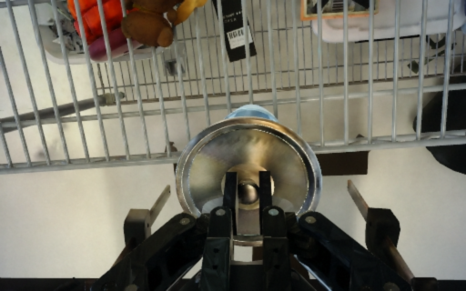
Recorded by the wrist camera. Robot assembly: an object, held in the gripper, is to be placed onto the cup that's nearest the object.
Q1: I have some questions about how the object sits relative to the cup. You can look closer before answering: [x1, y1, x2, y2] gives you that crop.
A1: [140, 60, 350, 270]
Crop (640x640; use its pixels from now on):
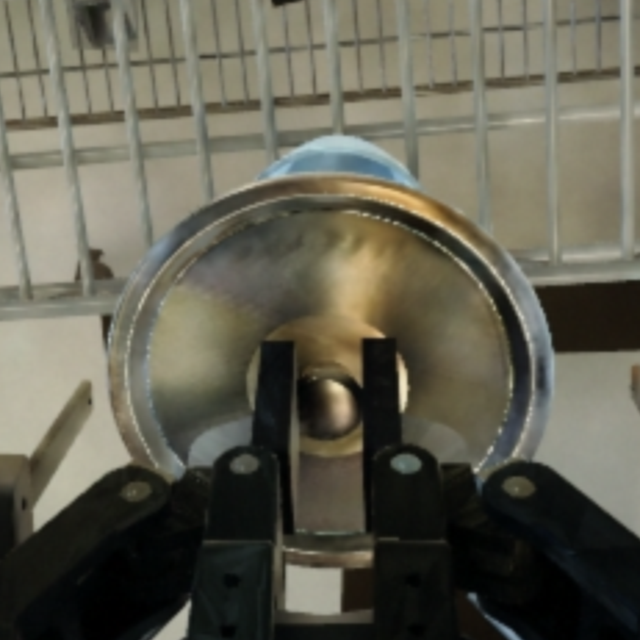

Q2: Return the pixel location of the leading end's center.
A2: (327, 378)

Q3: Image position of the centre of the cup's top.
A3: (334, 255)

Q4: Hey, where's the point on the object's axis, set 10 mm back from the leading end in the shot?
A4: (326, 400)

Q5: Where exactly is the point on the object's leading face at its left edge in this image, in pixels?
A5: (139, 360)

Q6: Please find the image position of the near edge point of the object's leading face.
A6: (345, 197)

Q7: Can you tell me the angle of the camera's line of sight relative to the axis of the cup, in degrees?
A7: 15 deg

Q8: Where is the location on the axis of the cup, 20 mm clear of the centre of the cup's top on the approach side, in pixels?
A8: (332, 280)

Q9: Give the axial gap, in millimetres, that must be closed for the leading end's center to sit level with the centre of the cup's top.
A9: Unclear from nearly end-on: probably 0 to 13 mm. A side view would help.

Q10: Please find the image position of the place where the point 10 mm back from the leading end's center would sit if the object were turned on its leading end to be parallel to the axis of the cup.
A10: (325, 396)

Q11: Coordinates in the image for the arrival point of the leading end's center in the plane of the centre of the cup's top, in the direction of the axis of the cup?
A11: (328, 367)

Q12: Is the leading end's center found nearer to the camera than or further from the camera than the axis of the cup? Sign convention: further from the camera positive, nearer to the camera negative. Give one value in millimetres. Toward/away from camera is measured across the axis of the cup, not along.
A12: 26.8

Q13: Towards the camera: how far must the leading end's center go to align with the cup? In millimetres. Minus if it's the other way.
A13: 26.8

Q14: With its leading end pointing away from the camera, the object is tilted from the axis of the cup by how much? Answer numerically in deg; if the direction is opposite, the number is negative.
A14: -5

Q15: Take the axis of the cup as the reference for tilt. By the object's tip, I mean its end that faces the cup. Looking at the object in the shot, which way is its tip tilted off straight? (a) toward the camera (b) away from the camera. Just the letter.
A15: a
